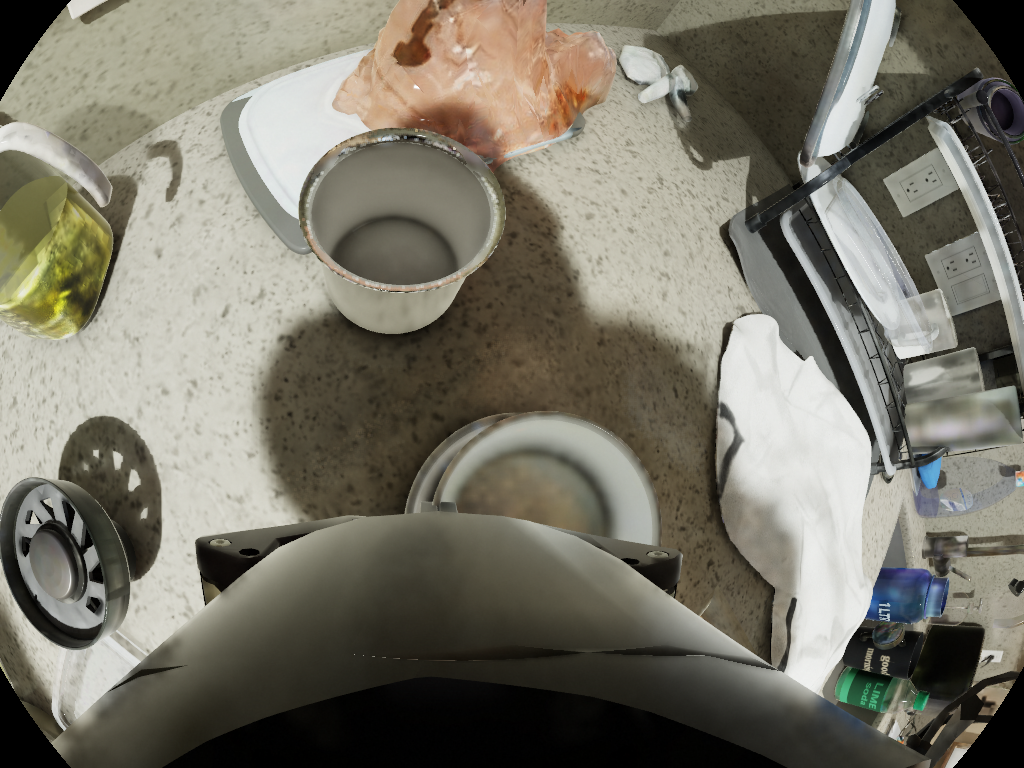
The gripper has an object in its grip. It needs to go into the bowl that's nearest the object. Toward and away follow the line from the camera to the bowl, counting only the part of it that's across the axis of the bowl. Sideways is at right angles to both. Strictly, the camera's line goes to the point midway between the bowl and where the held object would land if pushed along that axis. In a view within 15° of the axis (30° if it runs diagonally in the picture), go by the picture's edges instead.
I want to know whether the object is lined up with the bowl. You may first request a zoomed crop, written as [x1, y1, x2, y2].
[290, 330, 690, 730]
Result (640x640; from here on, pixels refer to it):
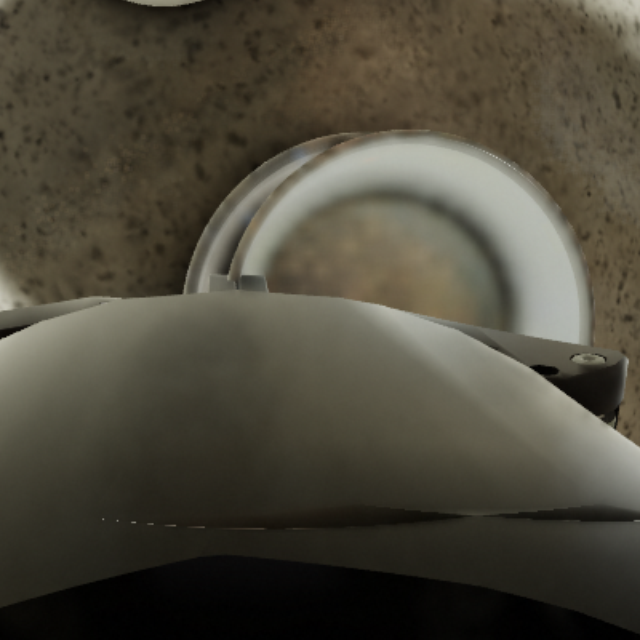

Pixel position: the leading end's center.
(384, 322)

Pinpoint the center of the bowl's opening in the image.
(373, 317)

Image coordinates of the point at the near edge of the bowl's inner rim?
(205, 250)

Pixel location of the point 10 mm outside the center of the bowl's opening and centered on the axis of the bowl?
(383, 321)

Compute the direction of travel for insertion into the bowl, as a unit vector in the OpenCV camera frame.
[-0.32, 0.20, 0.92]

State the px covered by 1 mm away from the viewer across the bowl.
2.6

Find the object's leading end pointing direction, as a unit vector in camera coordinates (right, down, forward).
[-0.24, 0.34, 0.91]

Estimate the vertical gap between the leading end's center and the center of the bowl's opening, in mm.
11.8 mm

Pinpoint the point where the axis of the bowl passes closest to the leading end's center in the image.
(385, 322)

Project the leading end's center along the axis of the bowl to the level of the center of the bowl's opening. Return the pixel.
(372, 317)

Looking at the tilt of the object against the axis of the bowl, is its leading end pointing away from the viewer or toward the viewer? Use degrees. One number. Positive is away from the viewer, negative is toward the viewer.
8

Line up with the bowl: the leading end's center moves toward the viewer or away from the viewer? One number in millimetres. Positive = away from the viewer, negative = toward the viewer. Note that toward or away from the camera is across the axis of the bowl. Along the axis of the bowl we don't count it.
0.4
